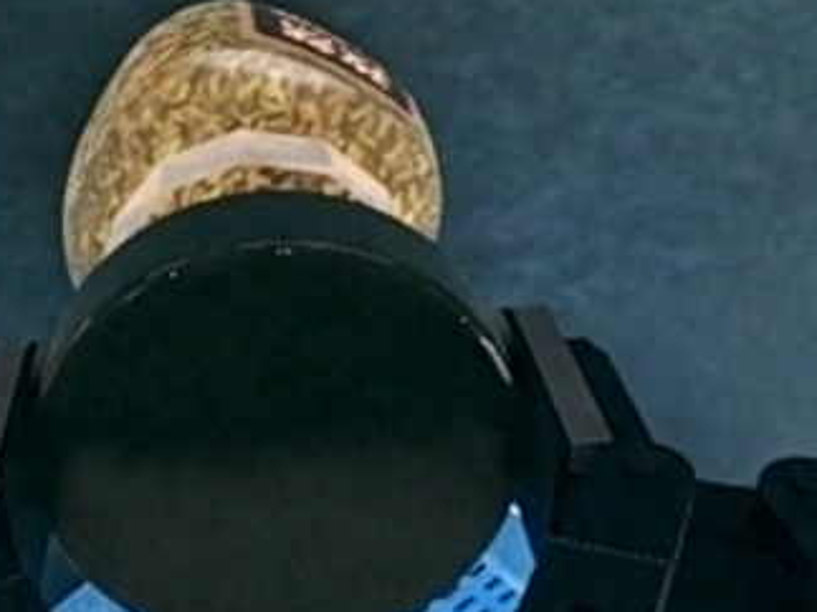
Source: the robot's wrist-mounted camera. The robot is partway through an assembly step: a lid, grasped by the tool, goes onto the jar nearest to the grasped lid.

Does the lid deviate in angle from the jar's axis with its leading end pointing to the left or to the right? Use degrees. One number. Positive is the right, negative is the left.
1
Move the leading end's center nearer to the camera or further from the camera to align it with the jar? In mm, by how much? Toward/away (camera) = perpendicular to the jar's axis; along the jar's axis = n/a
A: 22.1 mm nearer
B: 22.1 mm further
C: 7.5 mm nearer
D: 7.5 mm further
D
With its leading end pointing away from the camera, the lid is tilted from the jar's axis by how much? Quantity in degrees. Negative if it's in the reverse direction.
-1
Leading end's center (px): x=274, y=401
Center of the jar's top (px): x=261, y=310
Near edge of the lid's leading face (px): x=251, y=187
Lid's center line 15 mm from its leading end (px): x=279, y=461
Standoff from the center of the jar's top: 43.9 mm
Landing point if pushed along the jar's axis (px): x=260, y=271
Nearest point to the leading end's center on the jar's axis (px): x=275, y=446
